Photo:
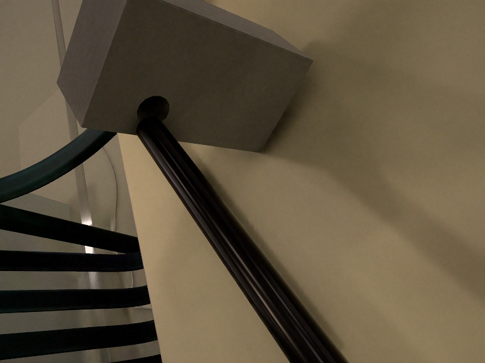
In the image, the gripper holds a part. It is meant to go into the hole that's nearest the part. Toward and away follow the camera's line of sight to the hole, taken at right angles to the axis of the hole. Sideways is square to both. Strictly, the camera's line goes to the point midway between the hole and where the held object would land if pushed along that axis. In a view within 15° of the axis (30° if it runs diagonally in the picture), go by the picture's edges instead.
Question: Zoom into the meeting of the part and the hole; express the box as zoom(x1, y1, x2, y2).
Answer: zoom(90, 60, 230, 200)
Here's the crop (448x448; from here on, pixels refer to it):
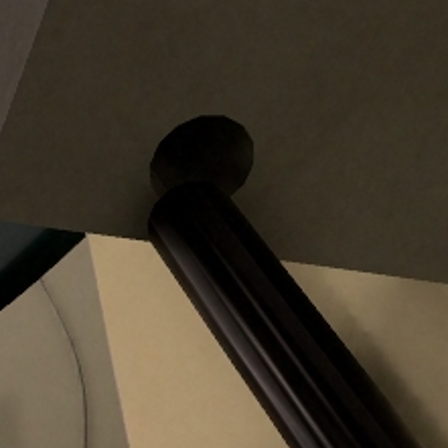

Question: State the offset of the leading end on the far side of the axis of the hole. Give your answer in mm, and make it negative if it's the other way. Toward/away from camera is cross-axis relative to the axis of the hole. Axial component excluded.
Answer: +6

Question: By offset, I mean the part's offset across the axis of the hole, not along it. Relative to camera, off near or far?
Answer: Far

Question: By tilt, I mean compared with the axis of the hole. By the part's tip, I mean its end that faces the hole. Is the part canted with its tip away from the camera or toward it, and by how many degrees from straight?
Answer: Tip away from the camera, 4°

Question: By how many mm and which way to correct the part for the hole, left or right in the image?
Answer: 5 mm right

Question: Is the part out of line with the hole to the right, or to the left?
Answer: left

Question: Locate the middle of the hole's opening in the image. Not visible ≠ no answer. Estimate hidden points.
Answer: (202, 164)

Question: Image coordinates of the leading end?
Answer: (191, 221)

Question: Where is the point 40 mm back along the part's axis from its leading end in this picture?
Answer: (324, 404)

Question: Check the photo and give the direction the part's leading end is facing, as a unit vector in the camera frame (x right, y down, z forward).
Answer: [-0.50, -0.57, 0.65]

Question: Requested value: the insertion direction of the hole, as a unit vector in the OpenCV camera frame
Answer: [-0.52, -0.61, 0.59]

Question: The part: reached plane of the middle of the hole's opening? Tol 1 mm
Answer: yes

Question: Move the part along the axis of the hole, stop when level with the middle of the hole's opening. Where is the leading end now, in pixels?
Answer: (188, 217)

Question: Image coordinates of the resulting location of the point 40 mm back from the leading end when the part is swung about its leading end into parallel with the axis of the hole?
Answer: (335, 419)

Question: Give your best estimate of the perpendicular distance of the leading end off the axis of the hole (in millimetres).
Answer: 8 mm

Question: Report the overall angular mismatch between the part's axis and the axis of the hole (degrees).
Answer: 4°
